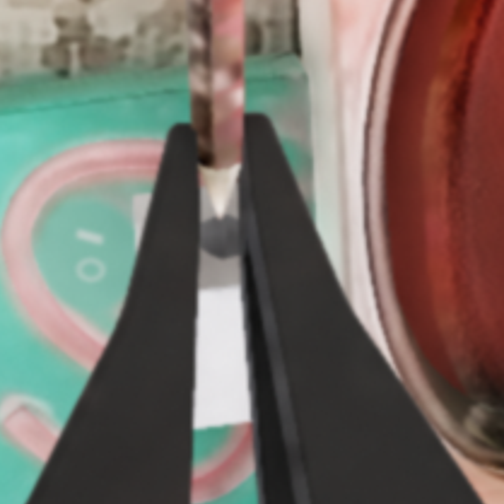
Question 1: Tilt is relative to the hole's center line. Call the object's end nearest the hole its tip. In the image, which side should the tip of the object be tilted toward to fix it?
Left
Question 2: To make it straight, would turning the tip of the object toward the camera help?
No
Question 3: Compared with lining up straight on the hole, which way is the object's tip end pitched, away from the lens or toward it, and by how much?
Toward the lens, 5°
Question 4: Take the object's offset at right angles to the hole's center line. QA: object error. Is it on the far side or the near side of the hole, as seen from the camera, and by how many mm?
Near side, 10.4 mm
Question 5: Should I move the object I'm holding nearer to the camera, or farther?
I should move it farther.
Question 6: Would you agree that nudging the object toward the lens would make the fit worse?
Yes
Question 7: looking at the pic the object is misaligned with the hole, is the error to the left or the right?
to the left
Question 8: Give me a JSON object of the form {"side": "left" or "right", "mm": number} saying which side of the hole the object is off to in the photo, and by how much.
{"side": "left", "mm": 0.6}
